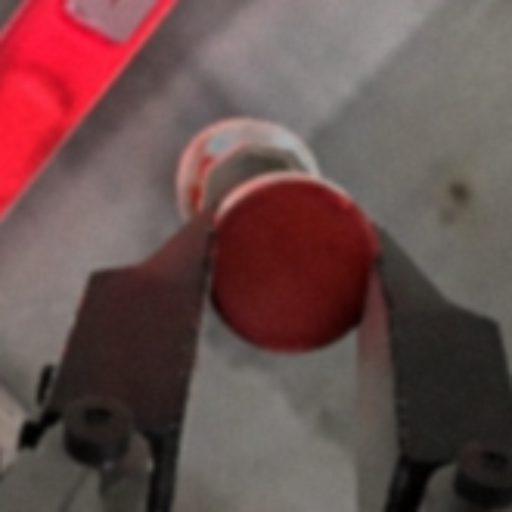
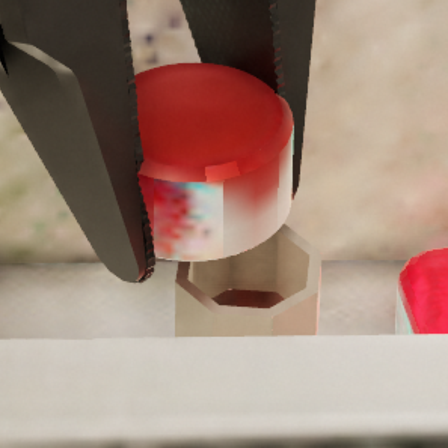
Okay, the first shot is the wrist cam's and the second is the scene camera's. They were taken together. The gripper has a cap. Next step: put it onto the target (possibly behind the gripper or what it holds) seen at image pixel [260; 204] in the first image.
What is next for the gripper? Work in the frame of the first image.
Swing the cap's back end 3° up in the image, pivoting on its leading end. Shift the cap 3.1 mm left and 6.1 mm up in the image. Then push it straight on.
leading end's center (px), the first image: (287, 253)
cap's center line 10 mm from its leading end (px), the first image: (292, 267)
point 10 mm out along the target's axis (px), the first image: (265, 210)
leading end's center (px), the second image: (192, 203)
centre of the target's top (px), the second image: (248, 267)
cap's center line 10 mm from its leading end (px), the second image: (191, 133)
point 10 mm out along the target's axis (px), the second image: (250, 202)
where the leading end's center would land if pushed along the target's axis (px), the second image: (192, 257)
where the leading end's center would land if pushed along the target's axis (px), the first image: (282, 245)
